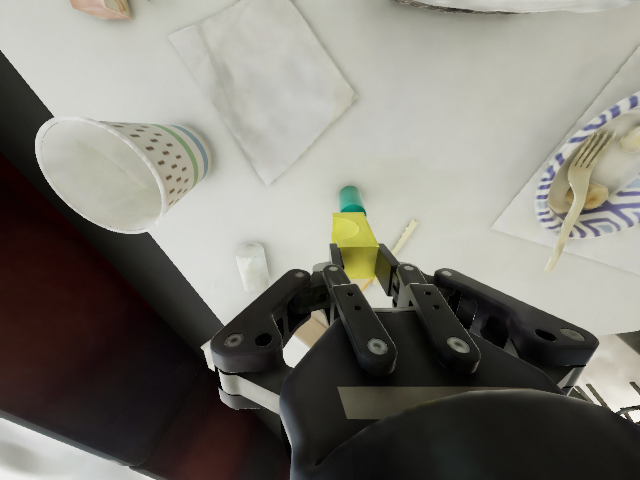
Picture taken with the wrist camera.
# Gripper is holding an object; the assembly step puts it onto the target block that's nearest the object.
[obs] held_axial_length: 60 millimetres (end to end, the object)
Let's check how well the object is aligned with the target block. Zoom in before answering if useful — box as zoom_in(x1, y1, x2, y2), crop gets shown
zoom_in(290, 170, 400, 280)
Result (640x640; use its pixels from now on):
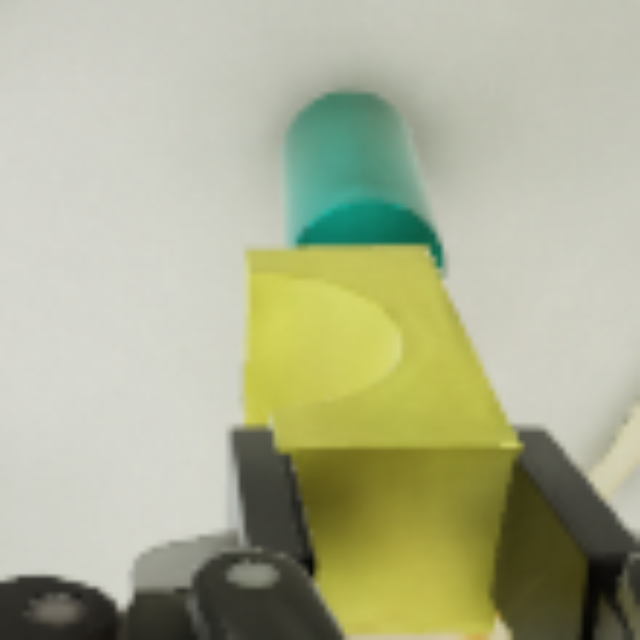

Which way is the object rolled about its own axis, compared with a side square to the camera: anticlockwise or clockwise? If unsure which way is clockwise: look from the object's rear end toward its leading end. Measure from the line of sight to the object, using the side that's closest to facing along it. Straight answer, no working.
clockwise

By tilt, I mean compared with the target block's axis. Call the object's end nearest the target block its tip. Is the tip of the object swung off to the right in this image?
No.

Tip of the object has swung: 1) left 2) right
1

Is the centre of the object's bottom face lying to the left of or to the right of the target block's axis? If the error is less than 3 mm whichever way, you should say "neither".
left
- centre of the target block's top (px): (365, 275)
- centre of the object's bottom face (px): (330, 327)
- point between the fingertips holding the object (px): (377, 502)
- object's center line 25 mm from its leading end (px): (351, 403)
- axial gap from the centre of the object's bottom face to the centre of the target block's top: 19.2 mm
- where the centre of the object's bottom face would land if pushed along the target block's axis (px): (324, 276)
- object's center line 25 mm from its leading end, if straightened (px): (340, 407)
